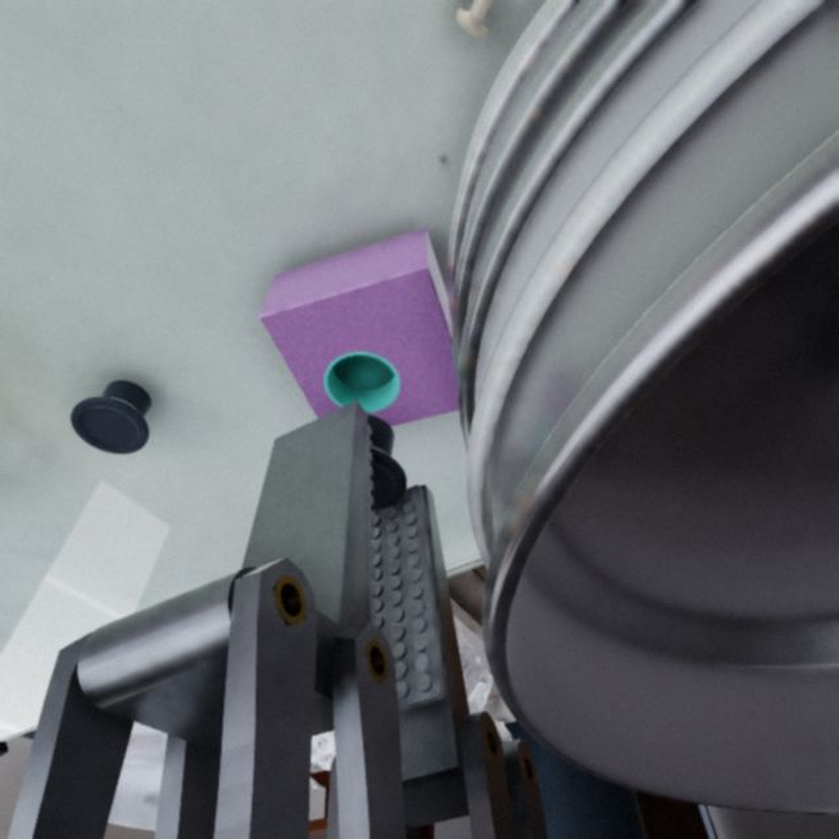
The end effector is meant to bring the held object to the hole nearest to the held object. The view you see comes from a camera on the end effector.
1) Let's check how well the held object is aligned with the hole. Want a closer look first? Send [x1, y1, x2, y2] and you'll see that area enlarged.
[280, 300, 470, 490]
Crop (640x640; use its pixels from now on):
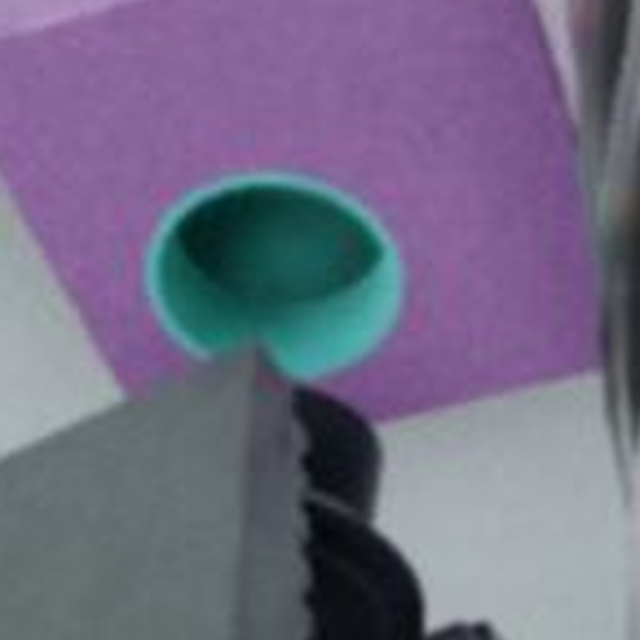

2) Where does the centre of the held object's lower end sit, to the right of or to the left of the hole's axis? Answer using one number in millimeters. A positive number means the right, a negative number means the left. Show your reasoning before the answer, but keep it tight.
Leading end at (283, 451), hole at (274, 281)
Gap along the axis ≈ 22.2 mm
Pushed straight in, it lands at (299, 284)
Its miss has a component of 25.2 px to the right
Scale that way ≈ 11.3 px/mm
Offset = 25.2 / 11.3 = 2.2 mm
So: +2.2

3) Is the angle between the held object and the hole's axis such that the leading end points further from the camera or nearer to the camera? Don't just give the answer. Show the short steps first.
Leading end at (283, 451)
10 mm back along its center line: (268, 548)
If it were straight, that would be at (274, 539)
The difference has a component of 10.1 px further from the camera
At about 9.31 px/mm, that's 10.1 / 9.31 = 1.1 mm
Its tail end leans asin(1.1 / 10) = 6° that way, so its leading end points nearer to the camera
So: nearer

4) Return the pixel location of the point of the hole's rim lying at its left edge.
(157, 268)

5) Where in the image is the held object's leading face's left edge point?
(181, 437)

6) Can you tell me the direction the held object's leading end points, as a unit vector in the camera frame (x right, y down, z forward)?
[0.05, -0.72, 0.69]

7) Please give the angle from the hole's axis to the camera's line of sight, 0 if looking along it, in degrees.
37
